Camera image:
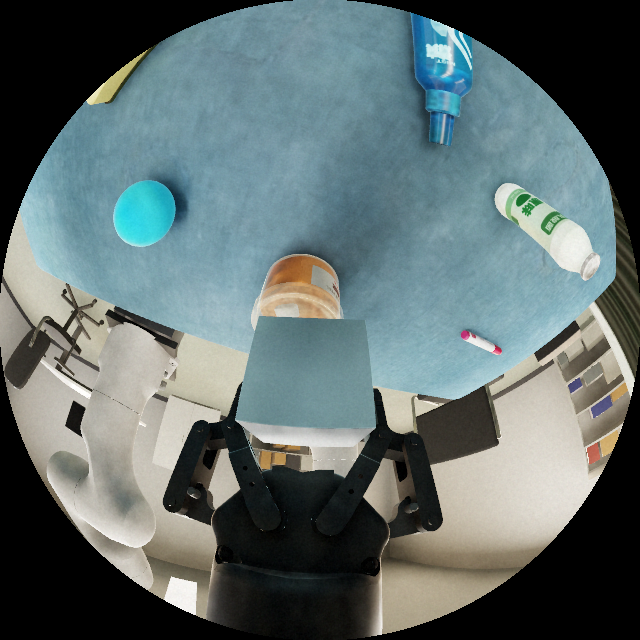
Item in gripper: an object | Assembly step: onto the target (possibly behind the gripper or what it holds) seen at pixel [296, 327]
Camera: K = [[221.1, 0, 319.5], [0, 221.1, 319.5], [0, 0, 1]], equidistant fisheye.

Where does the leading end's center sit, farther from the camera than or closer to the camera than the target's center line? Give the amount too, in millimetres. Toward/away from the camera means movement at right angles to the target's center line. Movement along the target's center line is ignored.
Closer, 17 mm

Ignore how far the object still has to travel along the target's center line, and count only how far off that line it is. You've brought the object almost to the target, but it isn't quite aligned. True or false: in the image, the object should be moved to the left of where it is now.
True

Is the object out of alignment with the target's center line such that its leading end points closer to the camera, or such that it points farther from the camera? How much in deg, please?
Closer, 1°
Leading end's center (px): (311, 347)
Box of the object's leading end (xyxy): [258, 315, 365, 369]
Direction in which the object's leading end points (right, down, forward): [0.03, -0.76, 0.65]
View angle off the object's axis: 57°
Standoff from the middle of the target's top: 31 mm
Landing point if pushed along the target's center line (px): (313, 316)
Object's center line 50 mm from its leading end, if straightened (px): (307, 410)
